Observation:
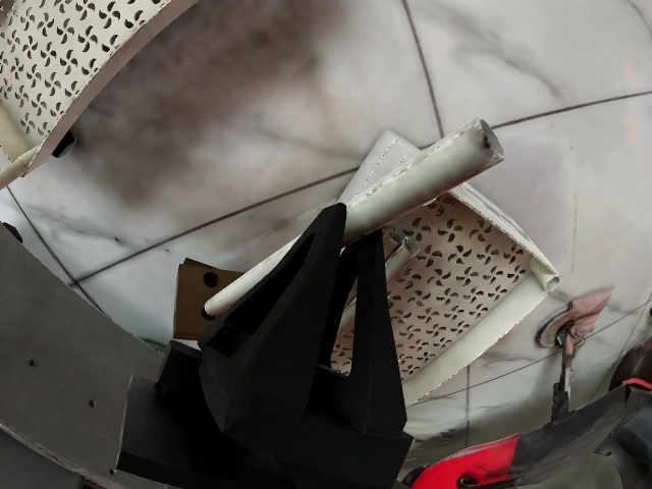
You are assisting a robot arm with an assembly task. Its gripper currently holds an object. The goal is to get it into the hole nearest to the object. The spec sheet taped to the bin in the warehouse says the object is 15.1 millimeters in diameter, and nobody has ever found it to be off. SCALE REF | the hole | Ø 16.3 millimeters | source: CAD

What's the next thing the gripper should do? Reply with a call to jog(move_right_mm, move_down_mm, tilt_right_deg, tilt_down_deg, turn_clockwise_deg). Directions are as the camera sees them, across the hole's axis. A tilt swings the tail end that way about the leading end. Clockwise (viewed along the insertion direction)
jog(0.6, 0.1, -7, -6, 0)
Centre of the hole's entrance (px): (210, 312)
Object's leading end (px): (212, 307)
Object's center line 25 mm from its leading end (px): (220, 302)
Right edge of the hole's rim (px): (218, 314)
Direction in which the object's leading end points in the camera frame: [-0.59, 0.34, 0.73]
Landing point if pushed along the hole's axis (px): (209, 312)
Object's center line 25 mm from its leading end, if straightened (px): (217, 298)
